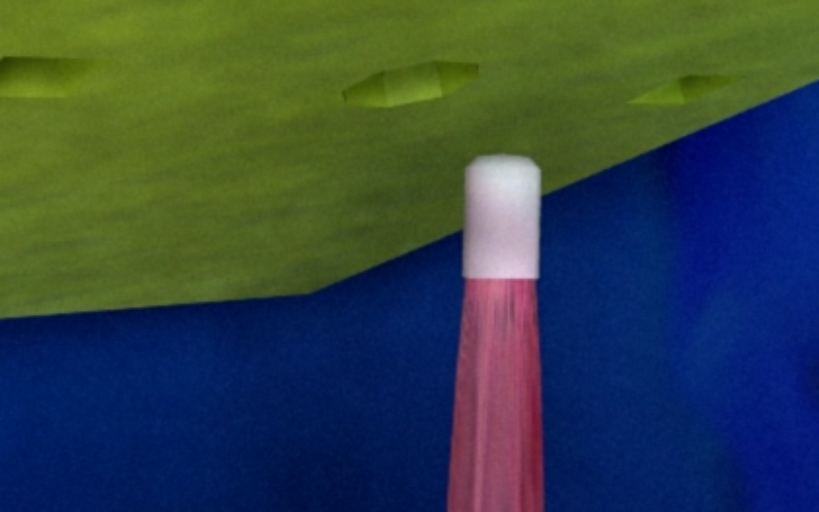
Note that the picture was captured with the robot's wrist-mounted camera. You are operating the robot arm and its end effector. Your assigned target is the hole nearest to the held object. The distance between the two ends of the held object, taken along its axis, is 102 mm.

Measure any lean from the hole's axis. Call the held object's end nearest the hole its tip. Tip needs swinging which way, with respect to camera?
Away from the camera.
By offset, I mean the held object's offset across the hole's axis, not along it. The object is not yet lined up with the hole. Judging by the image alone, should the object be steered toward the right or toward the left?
Toward the left
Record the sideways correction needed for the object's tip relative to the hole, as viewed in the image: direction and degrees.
Left, 13°
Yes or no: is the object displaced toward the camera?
No
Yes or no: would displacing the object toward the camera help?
Yes
